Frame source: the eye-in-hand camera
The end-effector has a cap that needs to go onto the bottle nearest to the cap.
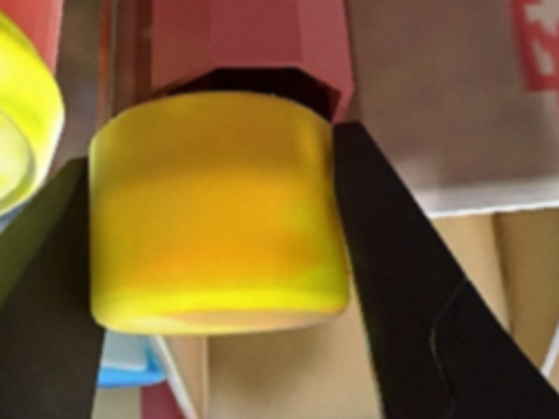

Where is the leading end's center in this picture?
(213, 134)

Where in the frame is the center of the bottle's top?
(251, 109)

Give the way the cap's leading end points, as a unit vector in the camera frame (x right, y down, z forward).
[-0.05, -0.96, 0.28]

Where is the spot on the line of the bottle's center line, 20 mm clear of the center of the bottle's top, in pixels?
(257, 249)

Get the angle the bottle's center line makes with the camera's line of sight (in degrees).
64 degrees

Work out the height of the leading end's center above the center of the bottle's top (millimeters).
2.4 mm

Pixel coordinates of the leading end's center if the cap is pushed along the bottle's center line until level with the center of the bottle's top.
(212, 118)

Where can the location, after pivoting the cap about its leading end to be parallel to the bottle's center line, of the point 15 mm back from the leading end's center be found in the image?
(215, 237)

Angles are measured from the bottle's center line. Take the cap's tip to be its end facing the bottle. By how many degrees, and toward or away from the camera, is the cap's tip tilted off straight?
3 degrees, toward the camera.

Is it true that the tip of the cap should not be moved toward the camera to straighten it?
Yes

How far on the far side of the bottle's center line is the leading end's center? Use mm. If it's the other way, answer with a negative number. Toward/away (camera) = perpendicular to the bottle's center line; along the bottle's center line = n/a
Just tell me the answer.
2.7

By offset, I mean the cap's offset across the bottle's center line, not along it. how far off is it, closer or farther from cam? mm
farther, 2.7 mm

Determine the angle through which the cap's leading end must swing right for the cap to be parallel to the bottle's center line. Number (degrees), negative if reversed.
1
